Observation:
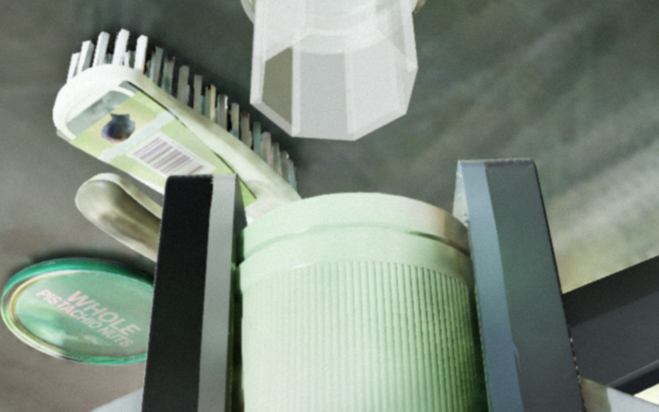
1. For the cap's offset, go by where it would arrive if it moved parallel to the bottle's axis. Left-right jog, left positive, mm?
1.6 mm

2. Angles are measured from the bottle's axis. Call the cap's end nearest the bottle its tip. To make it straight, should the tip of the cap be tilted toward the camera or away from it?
The tip should be tilted 6° away from the camera.

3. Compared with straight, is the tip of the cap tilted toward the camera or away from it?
The tip is tilted 6° toward the camera.

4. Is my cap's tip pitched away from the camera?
No.
